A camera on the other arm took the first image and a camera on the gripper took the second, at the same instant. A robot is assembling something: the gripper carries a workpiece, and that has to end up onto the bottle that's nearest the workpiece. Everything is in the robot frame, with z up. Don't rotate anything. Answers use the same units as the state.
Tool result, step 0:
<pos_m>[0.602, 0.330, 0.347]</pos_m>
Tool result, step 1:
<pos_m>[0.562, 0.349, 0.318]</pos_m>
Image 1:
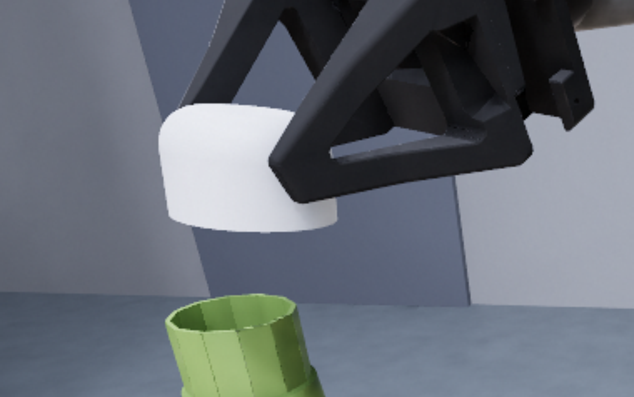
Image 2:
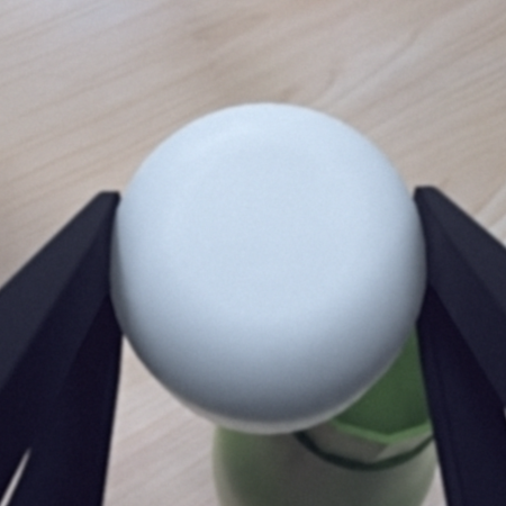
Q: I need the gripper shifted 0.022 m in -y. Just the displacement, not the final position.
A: [0.000, -0.022, 0.000]
